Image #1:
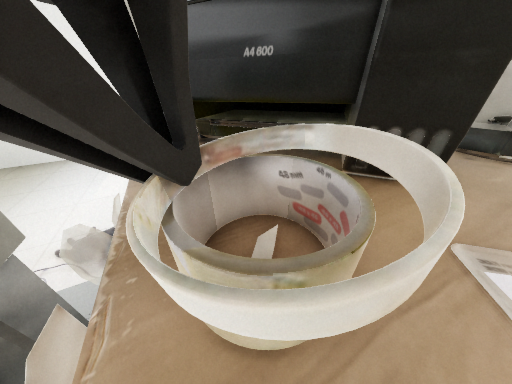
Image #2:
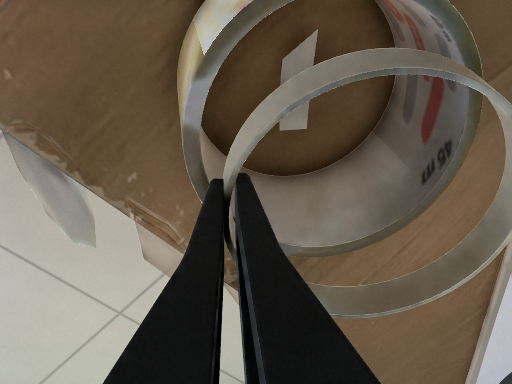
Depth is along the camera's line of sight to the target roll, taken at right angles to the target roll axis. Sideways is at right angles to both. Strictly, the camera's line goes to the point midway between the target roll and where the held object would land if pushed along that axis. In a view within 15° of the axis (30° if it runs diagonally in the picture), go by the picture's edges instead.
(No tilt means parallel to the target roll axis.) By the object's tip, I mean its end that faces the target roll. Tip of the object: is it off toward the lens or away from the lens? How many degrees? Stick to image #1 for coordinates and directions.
Away from the lens, 3.1°
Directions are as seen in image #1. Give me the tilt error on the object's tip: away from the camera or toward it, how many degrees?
Away from the camera, 3.1°
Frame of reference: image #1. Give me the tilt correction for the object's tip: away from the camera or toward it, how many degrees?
Toward the camera, 3.1°
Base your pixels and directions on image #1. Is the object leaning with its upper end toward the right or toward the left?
Its upper end is leaning toward the left.
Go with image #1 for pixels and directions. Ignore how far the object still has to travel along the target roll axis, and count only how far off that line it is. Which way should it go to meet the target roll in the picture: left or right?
Left
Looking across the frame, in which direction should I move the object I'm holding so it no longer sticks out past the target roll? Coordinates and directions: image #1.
To the left.
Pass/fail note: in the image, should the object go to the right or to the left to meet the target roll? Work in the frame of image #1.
To the left
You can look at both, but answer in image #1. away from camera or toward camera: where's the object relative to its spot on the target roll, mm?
toward camera, 16.5 mm
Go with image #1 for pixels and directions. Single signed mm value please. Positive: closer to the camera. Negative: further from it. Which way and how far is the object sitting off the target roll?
16.5
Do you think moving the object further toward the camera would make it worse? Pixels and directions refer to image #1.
Yes
